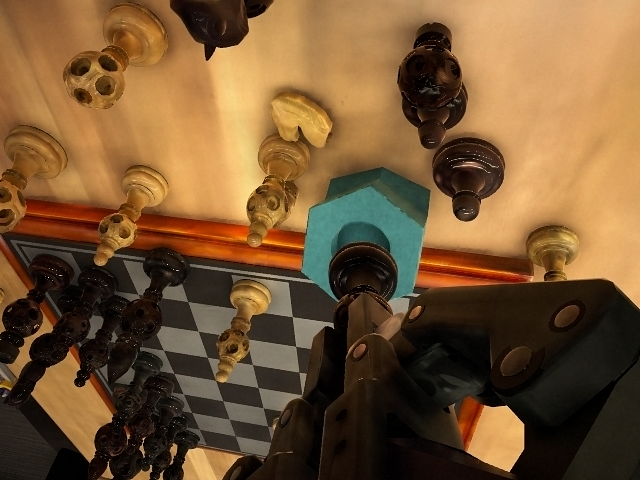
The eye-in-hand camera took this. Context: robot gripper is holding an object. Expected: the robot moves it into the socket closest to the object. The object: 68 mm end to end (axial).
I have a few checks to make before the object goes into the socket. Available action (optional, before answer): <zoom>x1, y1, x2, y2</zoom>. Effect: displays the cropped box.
<zoom>320, 210, 470, 360</zoom>
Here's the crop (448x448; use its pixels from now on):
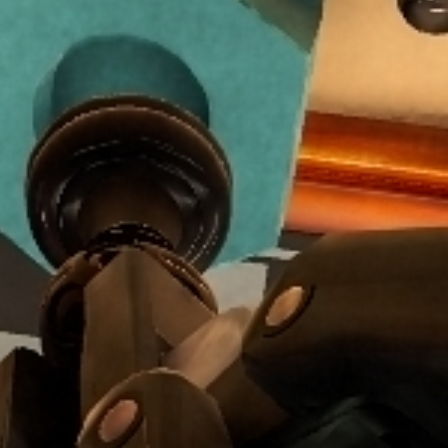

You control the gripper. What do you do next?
Tilt the object's rear end 9.4° to the left and 8.3° toward the top of the picture, pivoting on its leading end. Shift the object 9 mm to the left and 2 mm toward the bottom of the picture. Then guide it straight in.

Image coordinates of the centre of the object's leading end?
(128, 187)

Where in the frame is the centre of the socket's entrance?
(120, 121)

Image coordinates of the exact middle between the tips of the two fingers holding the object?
(123, 369)

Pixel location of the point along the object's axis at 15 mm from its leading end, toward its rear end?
(128, 232)

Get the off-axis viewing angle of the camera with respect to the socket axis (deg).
15.5°

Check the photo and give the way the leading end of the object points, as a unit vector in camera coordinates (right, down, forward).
[0.07, -0.34, 0.94]

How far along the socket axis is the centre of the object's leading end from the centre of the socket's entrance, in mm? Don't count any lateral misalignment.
48 mm

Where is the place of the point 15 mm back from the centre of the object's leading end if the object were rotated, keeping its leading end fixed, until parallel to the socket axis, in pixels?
(109, 216)

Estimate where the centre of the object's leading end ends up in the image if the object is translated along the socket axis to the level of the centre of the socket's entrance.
(174, 115)

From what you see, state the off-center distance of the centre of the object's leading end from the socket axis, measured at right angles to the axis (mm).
9 mm
